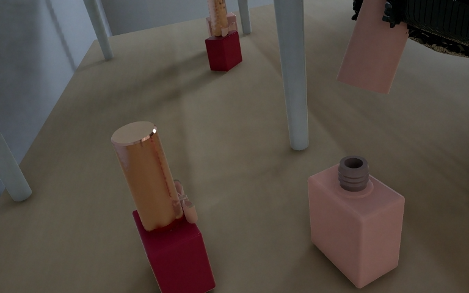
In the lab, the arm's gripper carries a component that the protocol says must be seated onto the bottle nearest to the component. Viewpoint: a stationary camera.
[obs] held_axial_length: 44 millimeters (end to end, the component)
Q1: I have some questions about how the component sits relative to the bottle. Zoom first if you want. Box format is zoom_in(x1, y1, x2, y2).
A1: zoom_in(180, 0, 430, 250)
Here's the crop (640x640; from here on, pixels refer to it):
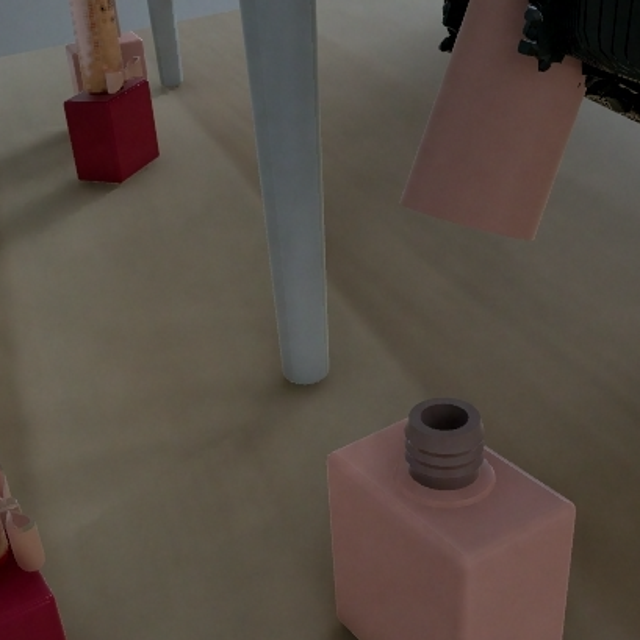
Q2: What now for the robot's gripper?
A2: Swing the component's top 17° to the left and 20° nearer to the camera, pivoting on its leading end. Shift the component 2.3 mm to the left. Then push it straight on.
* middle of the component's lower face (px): [465, 220]
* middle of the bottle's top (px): [444, 416]
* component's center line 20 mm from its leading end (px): [520, 62]
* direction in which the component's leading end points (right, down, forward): [-0.23, 0.92, 0.30]
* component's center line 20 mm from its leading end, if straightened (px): [469, 64]
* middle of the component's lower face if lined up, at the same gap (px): [446, 224]
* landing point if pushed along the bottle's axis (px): [460, 413]
